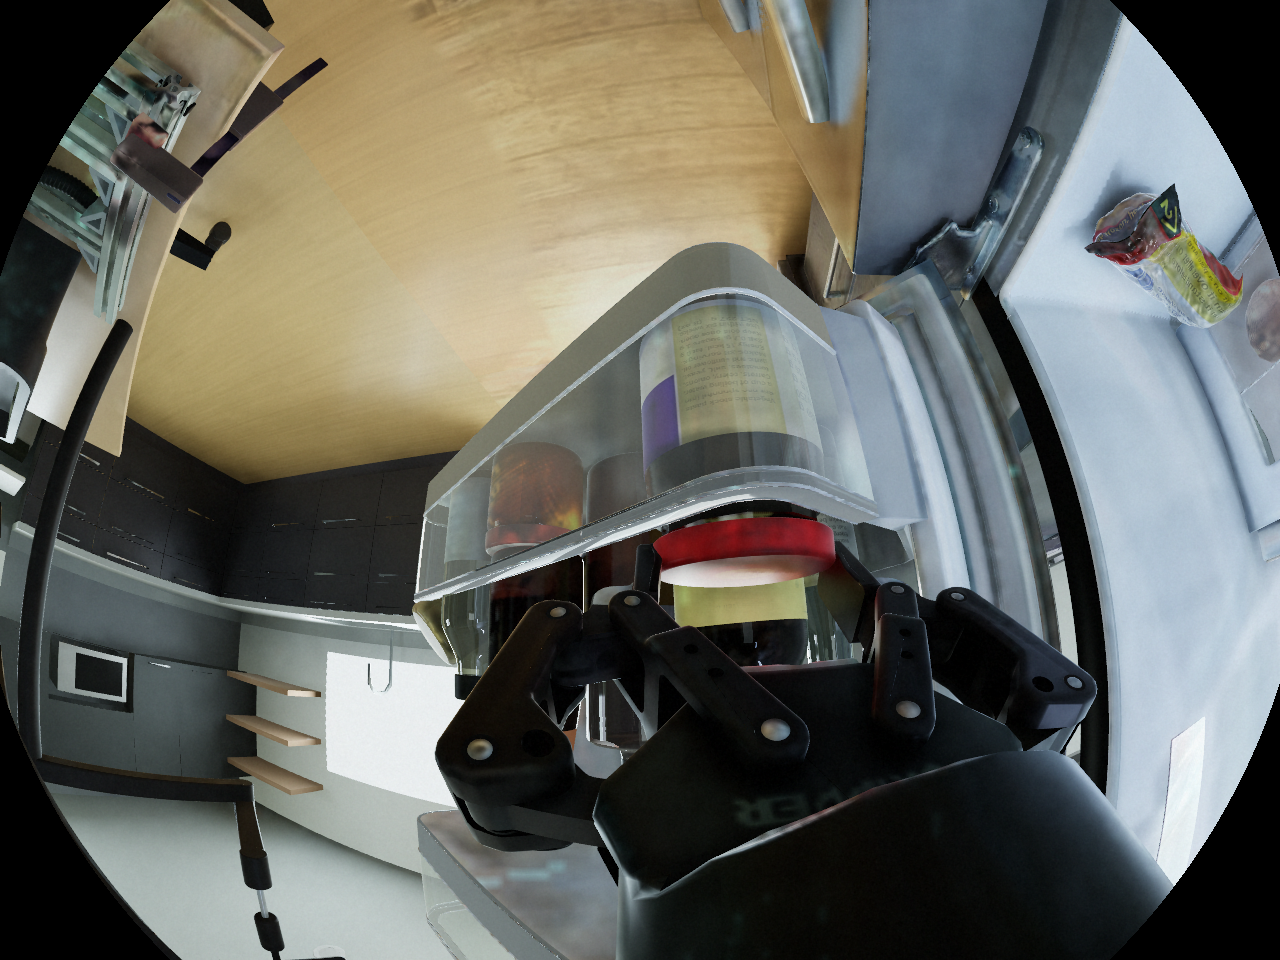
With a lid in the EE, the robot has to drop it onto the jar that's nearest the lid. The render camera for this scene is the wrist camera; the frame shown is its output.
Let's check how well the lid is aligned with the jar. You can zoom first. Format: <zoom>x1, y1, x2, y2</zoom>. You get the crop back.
<zoom>610, 440, 870, 700</zoom>
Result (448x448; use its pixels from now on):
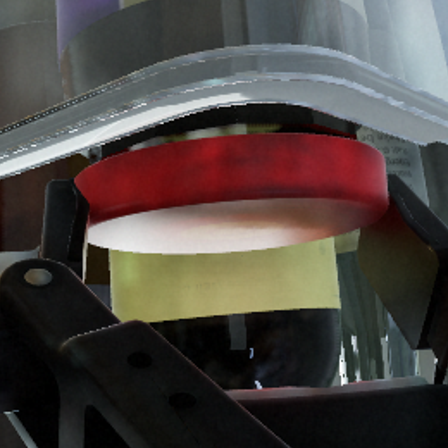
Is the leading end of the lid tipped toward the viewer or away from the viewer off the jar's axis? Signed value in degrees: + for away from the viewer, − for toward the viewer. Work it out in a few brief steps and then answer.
Leading end at (229, 178)
10 mm back along its center line: (232, 226)
If it were straight, that would be at (233, 226)
The difference has a component of 0.0 px away from the viewer
At about 0.86 px/mm, that's 0.0 / 0.86 = 0.0 mm
Its back end leans asin(0.0 / 10) = 0° that way
Answer: 0
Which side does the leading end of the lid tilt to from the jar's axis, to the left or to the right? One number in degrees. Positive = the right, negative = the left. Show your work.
Leading end at (229, 178)
10 mm back along its center line: (232, 226)
If it were straight, that would be at (233, 226)
The difference has a component of 0.8 px to the left
At about 4.95 px/mm, that's 0.8 / 4.95 = 0.2 mm
Its back end leans asin(0.2 / 10) = 1° that way, so its leading end points to the right
Answer: +1
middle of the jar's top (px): (226, 167)
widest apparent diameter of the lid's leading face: 313 px
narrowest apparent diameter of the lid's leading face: 74 px
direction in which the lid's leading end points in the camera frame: [-0.01, -0.93, 0.37]
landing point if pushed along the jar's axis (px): (227, 163)
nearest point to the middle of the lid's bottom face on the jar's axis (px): (228, 182)
